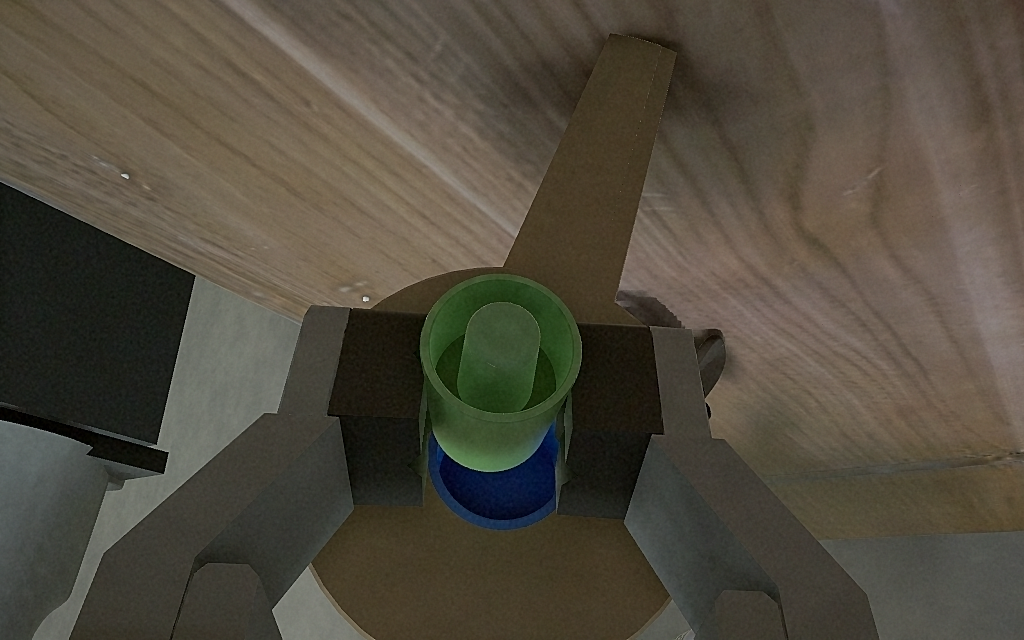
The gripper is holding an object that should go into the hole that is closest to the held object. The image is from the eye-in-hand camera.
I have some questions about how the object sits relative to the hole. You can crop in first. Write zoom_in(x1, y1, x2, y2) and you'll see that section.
zoom_in(360, 320, 640, 600)
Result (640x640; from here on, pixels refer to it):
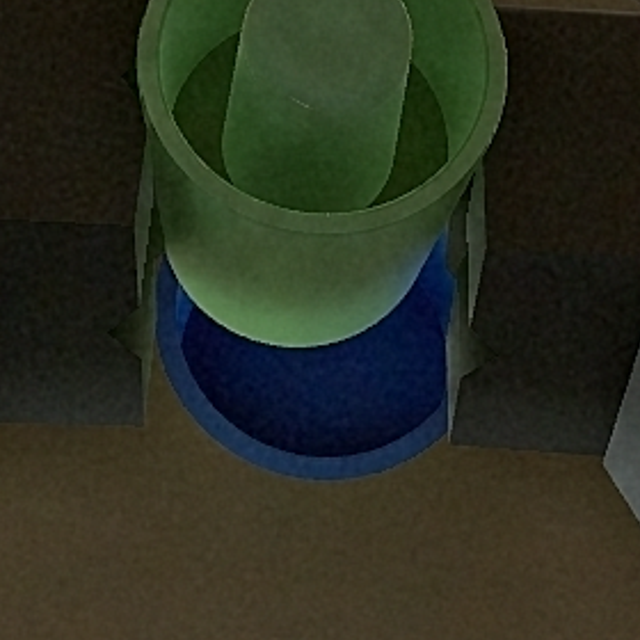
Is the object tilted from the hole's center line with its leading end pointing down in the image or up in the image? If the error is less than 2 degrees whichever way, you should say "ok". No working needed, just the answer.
ok
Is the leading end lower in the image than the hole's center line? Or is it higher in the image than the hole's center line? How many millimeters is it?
0 mm
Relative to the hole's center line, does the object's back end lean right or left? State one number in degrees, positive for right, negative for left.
1
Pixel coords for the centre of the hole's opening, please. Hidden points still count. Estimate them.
(325, 305)
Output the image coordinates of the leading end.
(296, 215)
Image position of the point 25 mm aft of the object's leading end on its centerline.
(325, 47)
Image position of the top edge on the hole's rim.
(326, 163)
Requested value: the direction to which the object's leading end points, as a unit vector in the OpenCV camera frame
[-0.08, 0.42, 0.91]
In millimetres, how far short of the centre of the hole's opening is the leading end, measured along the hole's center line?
Hard to tell when looking along the axis: roughly 16 to 29 mm. A side view would settle it.
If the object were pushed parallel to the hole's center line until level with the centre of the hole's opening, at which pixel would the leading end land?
(284, 298)
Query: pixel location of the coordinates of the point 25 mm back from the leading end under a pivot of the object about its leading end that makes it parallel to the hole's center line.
(318, 54)
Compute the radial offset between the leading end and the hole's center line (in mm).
3 mm
